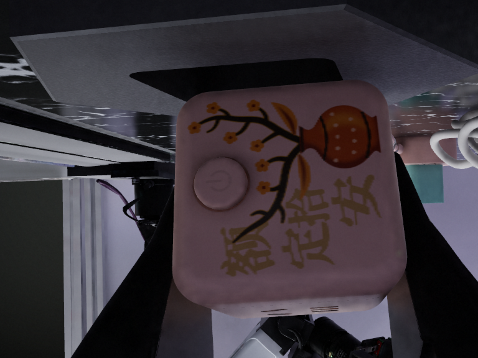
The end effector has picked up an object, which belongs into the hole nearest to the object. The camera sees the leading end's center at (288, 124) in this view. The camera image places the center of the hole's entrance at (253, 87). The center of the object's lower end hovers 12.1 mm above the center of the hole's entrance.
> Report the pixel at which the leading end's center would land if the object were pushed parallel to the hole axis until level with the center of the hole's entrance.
(287, 87)
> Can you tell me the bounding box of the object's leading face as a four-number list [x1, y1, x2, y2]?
[189, 73, 369, 160]
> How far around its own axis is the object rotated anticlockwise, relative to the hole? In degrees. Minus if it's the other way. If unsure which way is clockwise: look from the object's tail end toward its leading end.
-7
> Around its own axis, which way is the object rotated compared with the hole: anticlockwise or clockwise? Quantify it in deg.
Clockwise, 7°
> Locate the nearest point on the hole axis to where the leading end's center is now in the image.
(254, 125)
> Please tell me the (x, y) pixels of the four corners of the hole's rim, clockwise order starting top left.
(120, 73), (332, 56), (351, 98), (201, 108)
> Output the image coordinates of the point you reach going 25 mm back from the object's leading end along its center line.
(292, 198)
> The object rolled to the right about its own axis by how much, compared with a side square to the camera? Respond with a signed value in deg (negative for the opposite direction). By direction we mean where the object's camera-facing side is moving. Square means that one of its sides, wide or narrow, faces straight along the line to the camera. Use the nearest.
-4
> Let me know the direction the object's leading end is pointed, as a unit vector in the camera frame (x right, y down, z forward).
[-0.06, -0.94, 0.34]
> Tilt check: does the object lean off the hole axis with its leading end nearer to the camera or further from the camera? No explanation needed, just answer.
Further
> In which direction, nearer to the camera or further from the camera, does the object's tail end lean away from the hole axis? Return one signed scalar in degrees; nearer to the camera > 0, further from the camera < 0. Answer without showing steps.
17
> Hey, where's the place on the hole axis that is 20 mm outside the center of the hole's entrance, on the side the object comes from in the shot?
(254, 149)
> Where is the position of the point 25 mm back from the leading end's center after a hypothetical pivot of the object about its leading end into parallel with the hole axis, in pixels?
(290, 202)
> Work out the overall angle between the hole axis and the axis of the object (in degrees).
18°
